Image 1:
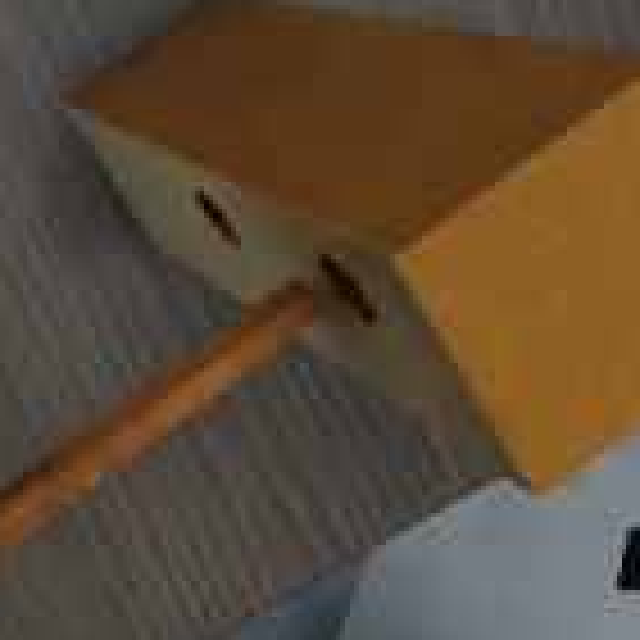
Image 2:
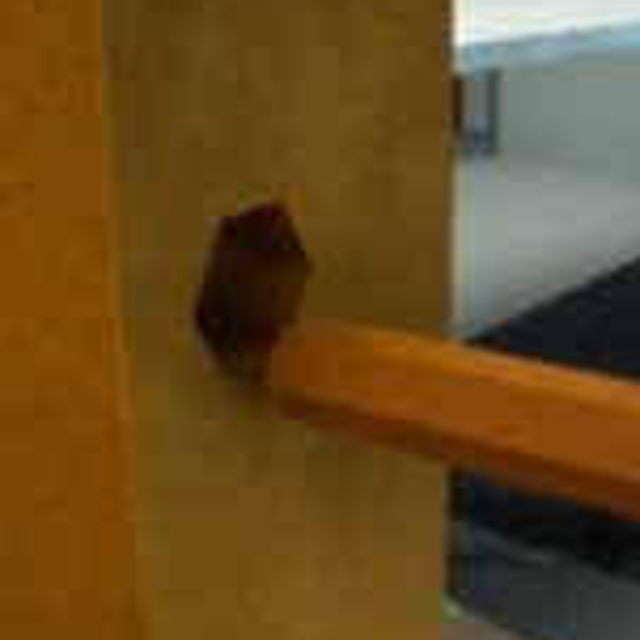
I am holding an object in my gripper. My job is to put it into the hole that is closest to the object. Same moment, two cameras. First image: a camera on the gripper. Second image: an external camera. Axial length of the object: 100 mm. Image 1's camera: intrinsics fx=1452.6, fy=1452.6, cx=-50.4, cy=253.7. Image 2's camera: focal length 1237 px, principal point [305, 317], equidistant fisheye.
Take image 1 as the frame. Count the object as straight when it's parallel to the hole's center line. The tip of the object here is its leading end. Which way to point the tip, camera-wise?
Toward the camera.
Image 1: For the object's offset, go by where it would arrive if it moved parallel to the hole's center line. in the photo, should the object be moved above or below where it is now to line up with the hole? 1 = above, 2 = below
2
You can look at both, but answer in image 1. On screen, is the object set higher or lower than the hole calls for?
higher
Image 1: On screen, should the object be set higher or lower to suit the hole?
lower
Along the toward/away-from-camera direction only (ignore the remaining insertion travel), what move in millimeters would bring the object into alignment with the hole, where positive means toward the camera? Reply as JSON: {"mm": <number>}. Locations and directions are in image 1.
{"mm": 4}
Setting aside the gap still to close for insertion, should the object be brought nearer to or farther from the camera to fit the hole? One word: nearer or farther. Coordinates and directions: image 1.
nearer
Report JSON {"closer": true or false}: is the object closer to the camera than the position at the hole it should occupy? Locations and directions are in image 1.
{"closer": false}
